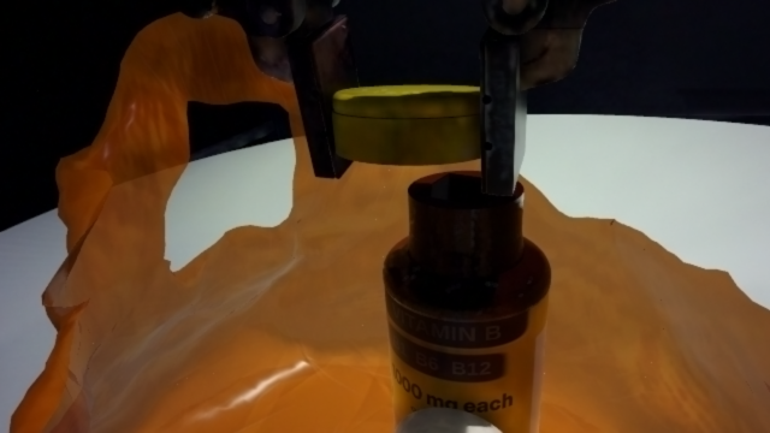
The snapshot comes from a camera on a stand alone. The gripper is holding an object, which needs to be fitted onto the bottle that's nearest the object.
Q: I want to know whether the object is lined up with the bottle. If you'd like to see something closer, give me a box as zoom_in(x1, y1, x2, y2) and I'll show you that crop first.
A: zoom_in(220, 0, 580, 360)
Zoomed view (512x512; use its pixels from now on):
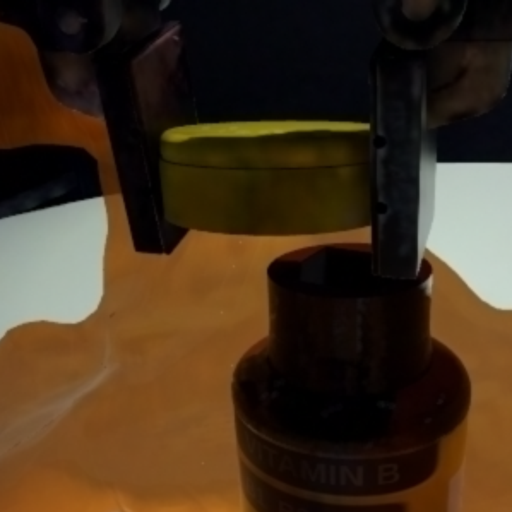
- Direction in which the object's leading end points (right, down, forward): [0.02, 0.95, 0.31]
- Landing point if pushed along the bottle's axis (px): [277, 289]
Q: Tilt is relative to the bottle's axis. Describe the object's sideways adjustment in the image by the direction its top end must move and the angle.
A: Left, 1.7°
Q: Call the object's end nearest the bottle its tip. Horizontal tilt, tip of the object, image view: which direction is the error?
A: Left
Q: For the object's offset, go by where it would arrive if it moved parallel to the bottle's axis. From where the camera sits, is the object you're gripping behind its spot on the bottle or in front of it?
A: In front
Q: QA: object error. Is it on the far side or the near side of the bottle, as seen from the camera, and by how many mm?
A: Near side, 11.2 mm
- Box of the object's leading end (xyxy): [164, 194, 387, 235]
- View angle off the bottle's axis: 70.2°
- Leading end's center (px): [275, 211]
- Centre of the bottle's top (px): [348, 267]
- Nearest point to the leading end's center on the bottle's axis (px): [349, 194]
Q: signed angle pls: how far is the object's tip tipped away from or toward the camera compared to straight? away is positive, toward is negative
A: -4.8°
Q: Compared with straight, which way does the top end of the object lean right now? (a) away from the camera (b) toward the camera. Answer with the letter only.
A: a
